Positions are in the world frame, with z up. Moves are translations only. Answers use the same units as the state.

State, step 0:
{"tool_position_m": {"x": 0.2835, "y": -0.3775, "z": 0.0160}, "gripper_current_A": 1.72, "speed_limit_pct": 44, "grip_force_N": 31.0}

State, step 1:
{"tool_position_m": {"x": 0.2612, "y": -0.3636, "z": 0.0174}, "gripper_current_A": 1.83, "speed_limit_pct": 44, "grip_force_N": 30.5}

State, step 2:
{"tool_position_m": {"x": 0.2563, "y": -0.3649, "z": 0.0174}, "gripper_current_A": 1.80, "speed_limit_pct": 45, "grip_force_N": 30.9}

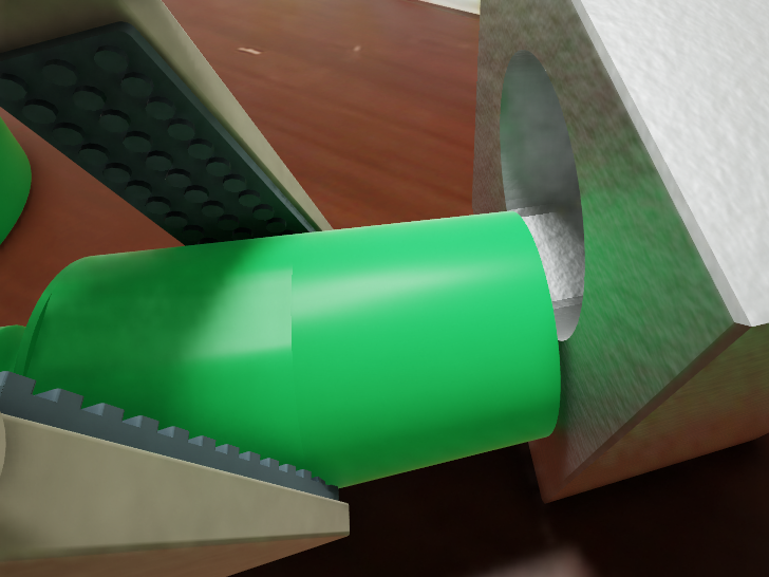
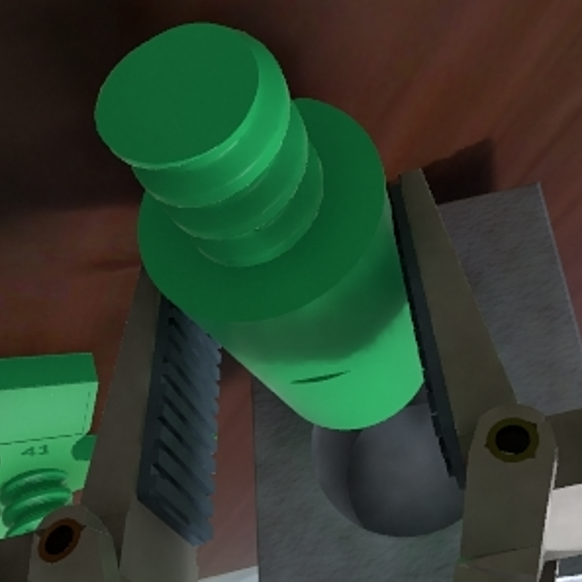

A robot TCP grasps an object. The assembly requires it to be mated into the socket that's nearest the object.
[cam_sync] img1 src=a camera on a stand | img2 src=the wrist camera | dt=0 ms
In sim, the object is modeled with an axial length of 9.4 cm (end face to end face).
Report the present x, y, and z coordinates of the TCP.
{"x": 0.2563, "y": -0.3649, "z": 0.0174}
